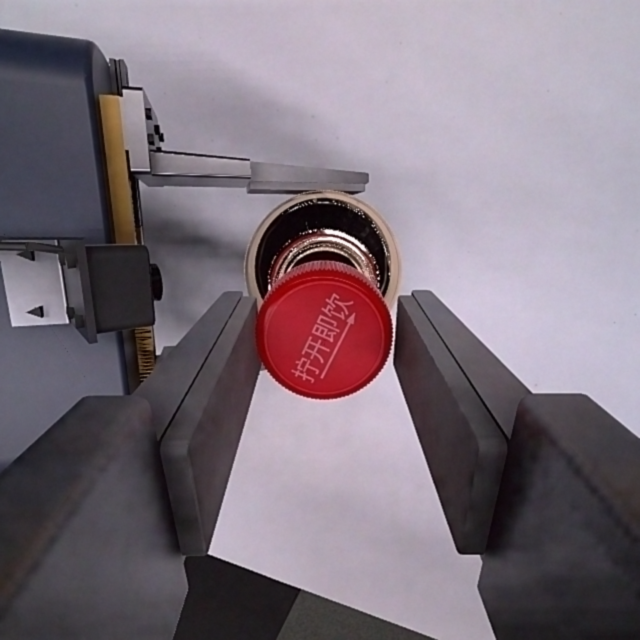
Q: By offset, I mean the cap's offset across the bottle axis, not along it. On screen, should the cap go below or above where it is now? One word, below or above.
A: above
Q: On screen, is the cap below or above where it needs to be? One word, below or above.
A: below
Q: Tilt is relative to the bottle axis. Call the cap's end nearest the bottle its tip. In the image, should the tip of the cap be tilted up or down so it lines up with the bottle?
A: down
